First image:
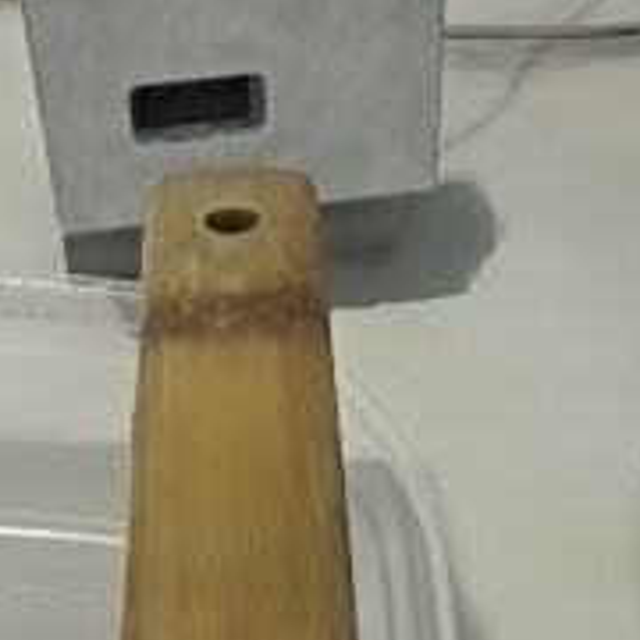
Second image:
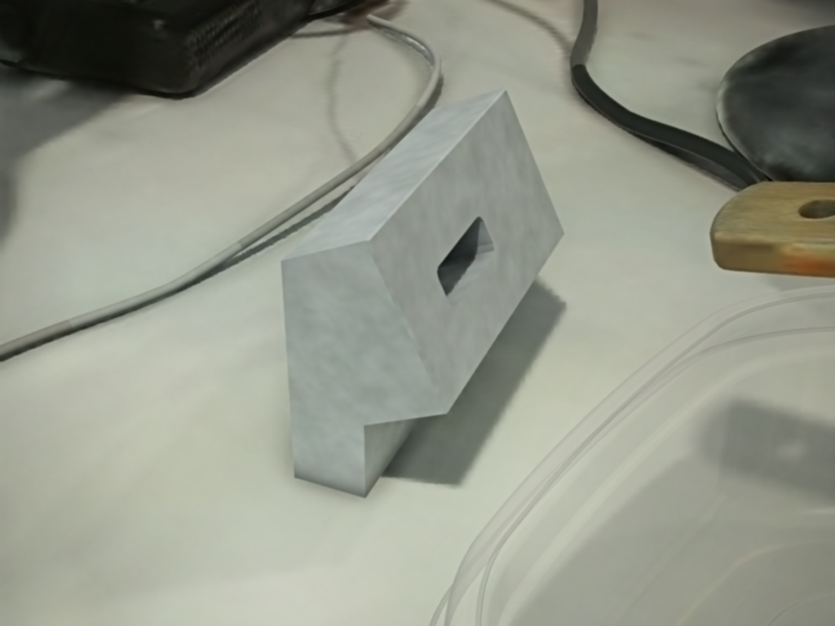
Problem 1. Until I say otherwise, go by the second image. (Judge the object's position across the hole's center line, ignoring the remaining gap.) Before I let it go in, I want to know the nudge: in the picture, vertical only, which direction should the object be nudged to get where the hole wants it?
Up
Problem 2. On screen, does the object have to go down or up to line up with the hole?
Up
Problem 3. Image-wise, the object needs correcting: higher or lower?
Higher
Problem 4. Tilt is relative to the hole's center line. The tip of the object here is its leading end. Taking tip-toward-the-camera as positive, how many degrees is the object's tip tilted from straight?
-5 degrees
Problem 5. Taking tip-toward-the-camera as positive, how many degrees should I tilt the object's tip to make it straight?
5 degrees
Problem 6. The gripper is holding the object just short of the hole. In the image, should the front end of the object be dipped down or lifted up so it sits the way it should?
down
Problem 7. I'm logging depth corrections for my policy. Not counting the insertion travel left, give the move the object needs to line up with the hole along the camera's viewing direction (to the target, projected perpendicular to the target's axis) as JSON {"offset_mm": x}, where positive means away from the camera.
{"offset_mm": 2.6}
